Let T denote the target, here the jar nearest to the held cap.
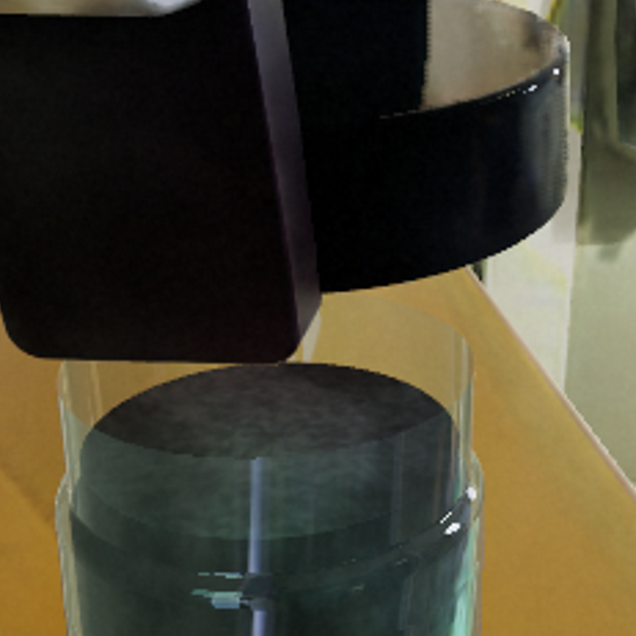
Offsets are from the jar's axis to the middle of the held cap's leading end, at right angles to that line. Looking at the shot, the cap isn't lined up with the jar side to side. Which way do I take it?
Left
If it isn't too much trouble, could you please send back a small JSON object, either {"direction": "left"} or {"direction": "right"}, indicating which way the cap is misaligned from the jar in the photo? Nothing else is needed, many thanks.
{"direction": "right"}
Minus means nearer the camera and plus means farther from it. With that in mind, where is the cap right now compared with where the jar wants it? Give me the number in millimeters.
-1.6 mm
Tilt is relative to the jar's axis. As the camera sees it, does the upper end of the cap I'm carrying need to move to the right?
Yes
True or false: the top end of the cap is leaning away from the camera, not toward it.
False
